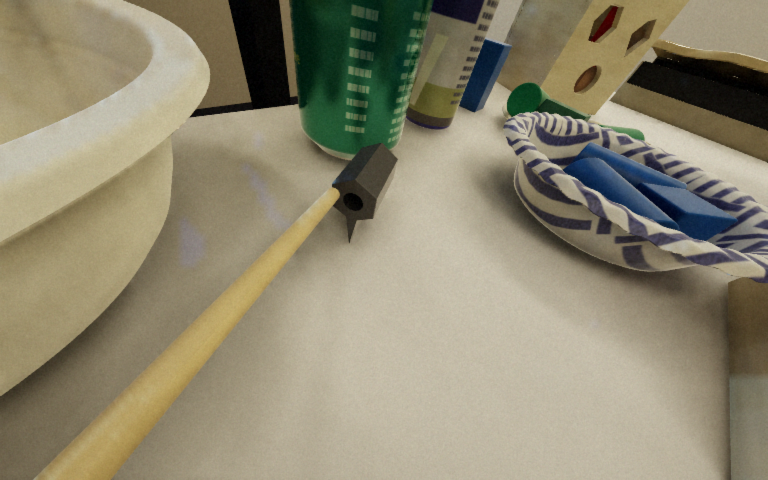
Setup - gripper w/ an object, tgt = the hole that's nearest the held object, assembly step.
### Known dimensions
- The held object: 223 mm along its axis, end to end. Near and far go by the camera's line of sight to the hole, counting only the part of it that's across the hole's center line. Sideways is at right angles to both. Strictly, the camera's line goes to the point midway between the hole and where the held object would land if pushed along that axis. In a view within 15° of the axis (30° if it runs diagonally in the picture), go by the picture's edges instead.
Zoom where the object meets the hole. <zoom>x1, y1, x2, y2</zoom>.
<zoom>290, 150, 410, 270</zoom>
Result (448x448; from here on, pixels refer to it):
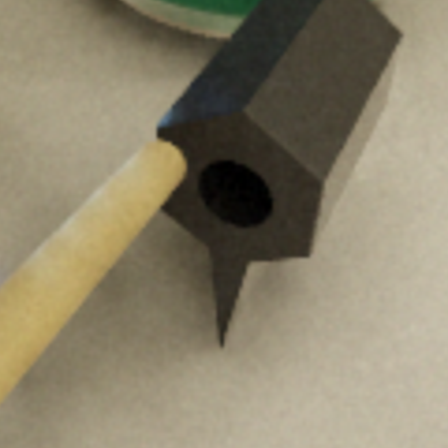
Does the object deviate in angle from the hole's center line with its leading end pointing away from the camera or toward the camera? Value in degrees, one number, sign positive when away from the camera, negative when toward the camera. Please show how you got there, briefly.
If it were straight, the object would be seen about 44° from end-on
It's seen about 27° from end-on
Its tail end leans 44 - 27 = 17° toward the camera, so its leading end points away from the camera
So: 17
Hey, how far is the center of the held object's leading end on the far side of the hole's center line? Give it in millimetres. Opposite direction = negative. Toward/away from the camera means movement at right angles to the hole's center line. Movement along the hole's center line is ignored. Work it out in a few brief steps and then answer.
Leading end at (163, 162), hole at (235, 195)
Gap along the axis ≈ 3.3 mm
Pushed straight in, it lands at (178, 143)
Its miss has a component of 7.8 px toward the camera
Scale that way ≈ 7.68 px/mm
Offset = 7.8 / 7.68 = 1.0 mm
So: -1.0
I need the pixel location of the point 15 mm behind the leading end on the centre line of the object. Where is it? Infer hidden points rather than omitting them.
(102, 229)
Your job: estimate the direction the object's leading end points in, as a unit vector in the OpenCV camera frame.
[0.12, -0.52, 0.85]
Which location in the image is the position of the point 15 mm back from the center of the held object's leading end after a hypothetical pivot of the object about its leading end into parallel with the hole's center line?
(82, 265)
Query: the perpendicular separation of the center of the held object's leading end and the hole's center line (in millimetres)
7.2
